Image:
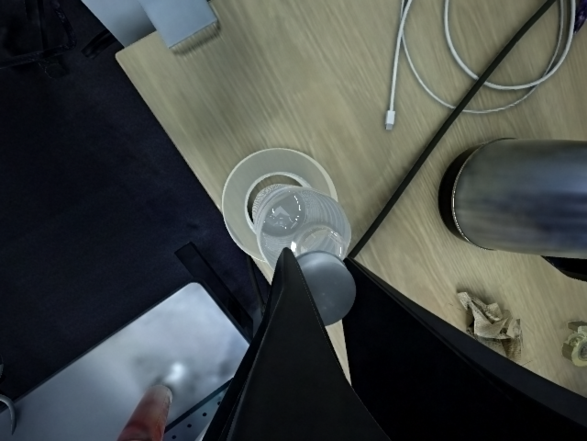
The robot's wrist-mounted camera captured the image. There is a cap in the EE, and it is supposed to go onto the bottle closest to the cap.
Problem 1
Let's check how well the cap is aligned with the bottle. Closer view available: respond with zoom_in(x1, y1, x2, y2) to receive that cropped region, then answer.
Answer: zoom_in(250, 220, 380, 350)
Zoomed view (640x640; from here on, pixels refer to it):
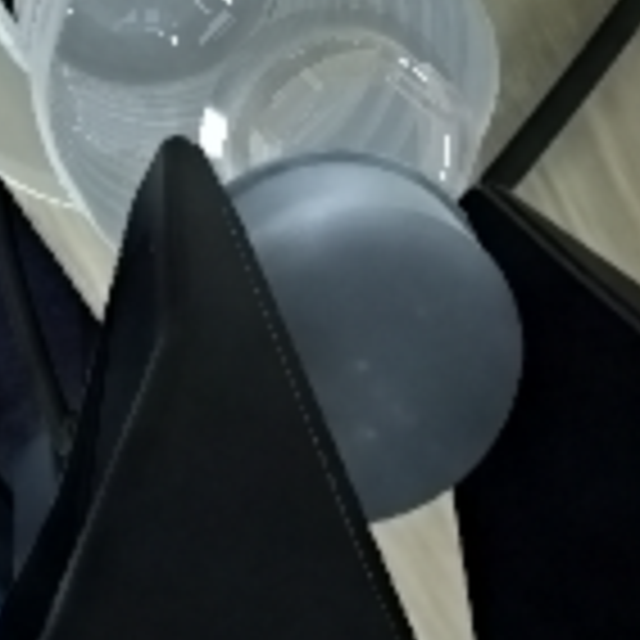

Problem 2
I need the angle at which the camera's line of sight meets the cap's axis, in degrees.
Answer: 29

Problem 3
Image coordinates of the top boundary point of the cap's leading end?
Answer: (325, 146)

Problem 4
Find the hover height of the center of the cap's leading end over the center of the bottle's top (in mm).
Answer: 23.1

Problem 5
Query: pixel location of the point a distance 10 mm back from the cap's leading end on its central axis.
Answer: (354, 362)

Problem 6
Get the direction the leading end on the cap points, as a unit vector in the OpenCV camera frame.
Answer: [-0.18, -0.19, 0.97]

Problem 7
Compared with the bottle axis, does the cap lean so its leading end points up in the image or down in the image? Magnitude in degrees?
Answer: 2 deg up

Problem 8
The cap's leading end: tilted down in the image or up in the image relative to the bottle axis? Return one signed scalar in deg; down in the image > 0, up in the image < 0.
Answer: -2

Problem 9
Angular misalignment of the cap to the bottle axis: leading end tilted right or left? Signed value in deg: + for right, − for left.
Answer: 0

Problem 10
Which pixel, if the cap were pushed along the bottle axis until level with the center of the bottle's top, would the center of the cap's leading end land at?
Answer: (263, 221)

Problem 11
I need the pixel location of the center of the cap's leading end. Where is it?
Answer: (321, 308)

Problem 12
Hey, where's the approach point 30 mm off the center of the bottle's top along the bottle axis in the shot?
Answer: (475, 275)

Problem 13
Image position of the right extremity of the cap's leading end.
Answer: (483, 297)

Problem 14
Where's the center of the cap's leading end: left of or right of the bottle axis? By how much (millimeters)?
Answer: 10.8 mm left

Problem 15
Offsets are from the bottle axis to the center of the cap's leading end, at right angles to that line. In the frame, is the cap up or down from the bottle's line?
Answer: It's down from the line in the frame.

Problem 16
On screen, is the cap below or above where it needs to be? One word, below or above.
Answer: below

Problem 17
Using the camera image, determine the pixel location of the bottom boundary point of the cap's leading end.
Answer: (317, 463)

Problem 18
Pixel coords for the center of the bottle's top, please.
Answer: (366, 170)
